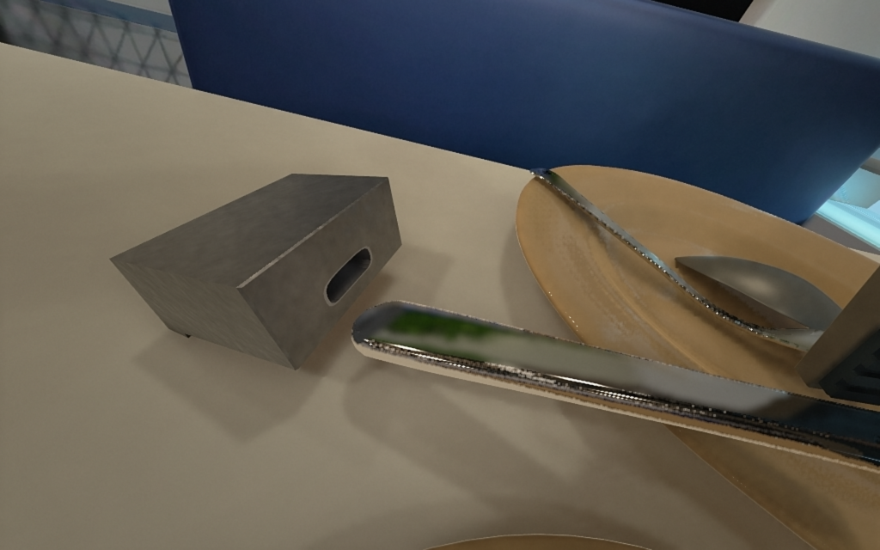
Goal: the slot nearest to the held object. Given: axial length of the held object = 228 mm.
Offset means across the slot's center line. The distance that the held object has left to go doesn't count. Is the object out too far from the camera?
No
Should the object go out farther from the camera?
Yes
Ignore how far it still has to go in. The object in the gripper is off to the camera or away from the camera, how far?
To the camera, 2 mm.
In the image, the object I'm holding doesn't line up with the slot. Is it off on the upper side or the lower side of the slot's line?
lower
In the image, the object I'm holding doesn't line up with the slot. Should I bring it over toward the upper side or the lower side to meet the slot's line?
upper
